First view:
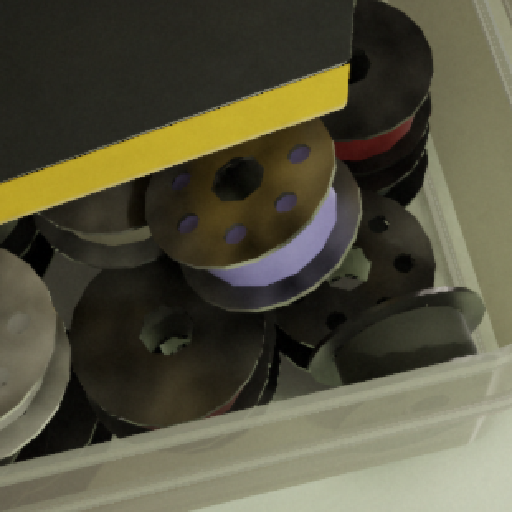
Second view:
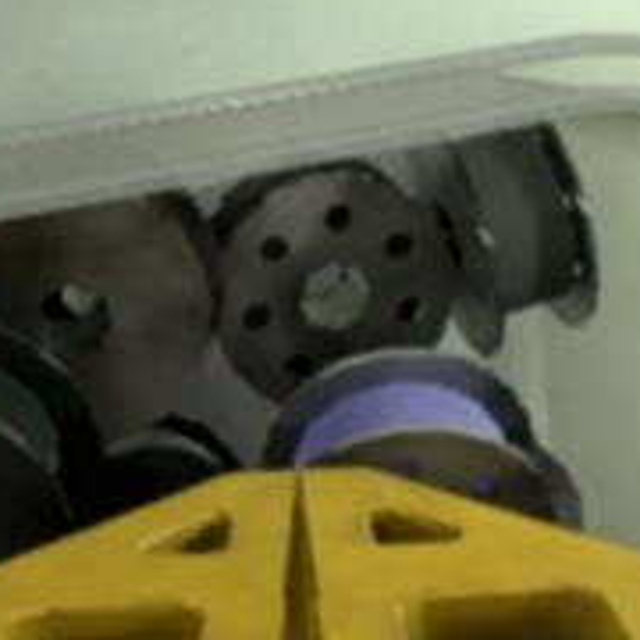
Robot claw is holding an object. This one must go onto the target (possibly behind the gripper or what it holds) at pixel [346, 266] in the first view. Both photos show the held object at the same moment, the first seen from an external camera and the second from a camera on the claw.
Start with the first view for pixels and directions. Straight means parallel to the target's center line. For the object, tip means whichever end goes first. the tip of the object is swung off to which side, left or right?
right

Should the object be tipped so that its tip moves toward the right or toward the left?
Its tip should move toward the left.

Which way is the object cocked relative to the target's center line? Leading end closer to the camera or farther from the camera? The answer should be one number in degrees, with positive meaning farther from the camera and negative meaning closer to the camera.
-9

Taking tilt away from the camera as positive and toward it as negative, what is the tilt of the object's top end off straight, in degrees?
+9°

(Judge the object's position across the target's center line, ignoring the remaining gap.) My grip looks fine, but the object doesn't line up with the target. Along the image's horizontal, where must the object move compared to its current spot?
To the right of it.

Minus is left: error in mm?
-8.1 mm

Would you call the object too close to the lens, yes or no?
Yes

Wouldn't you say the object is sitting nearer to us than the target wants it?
Yes
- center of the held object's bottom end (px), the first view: (269, 225)
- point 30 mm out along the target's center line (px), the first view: (339, 132)
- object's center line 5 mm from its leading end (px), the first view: (251, 199)
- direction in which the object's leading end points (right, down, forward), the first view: [0.33, 0.64, 0.69]
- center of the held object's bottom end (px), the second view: (398, 457)
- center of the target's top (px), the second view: (335, 296)
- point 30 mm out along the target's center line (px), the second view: (446, 445)
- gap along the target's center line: 14.7 mm
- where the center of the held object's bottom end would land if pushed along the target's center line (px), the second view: (350, 385)
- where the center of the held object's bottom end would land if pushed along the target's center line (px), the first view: (278, 284)

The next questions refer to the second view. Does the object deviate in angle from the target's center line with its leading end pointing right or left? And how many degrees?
9° right

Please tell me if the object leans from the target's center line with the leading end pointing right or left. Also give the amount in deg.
9° right
